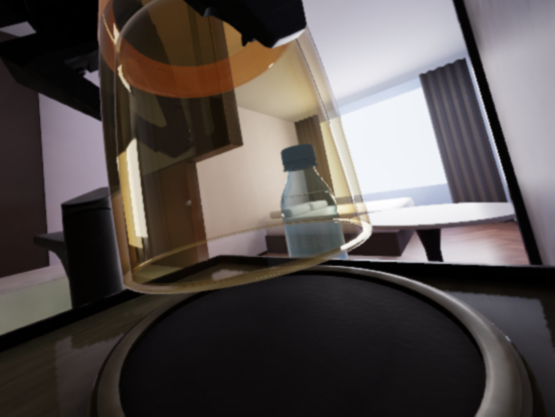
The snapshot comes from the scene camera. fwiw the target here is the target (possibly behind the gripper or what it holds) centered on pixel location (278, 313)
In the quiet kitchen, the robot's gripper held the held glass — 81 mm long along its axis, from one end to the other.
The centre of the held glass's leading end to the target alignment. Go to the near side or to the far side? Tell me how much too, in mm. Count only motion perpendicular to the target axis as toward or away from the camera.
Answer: 5 mm to the near side
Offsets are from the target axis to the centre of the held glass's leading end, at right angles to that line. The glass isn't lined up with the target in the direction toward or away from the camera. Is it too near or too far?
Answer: Too far
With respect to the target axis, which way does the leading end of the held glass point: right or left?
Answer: Right
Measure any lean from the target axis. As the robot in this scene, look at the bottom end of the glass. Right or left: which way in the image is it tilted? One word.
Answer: right
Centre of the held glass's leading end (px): [246, 246]
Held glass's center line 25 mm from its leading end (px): [229, 170]
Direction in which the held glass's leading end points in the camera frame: [0.21, 0.97, -0.12]
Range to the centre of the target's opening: 8.0 cm
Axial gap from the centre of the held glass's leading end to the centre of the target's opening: 19 mm
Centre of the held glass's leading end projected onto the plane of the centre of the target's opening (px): [256, 308]
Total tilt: 3°
